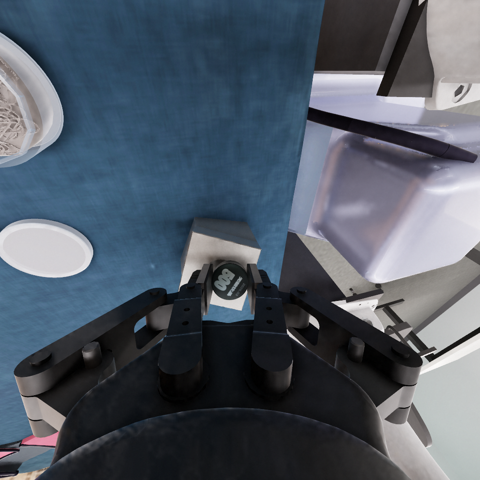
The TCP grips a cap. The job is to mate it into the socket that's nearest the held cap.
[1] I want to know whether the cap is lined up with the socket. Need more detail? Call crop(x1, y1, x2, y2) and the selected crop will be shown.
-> crop(190, 230, 290, 330)
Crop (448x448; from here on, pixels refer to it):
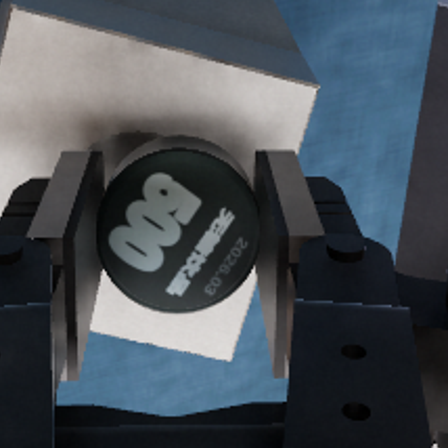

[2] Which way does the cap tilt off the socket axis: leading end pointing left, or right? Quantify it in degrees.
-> Right, 1.6°

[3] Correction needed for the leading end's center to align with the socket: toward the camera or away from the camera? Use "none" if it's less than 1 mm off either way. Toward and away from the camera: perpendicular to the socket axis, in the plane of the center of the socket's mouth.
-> none

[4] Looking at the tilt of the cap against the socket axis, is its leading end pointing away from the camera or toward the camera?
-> Away

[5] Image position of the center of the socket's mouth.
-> [137, 205]

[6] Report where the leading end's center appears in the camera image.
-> [179, 211]

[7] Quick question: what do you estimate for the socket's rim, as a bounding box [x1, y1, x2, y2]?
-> [59, 131, 214, 276]

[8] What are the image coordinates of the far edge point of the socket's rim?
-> [136, 276]

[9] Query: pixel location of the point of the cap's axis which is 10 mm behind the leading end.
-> [179, 224]

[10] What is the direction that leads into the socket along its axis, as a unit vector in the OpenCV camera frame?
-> [-0.06, -0.24, 0.97]

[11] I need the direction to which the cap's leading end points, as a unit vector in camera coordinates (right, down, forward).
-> [-0.04, -0.05, 1.00]

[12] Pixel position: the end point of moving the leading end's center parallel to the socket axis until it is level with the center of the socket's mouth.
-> [179, 203]

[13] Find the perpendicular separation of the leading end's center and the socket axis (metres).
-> 0.008 m
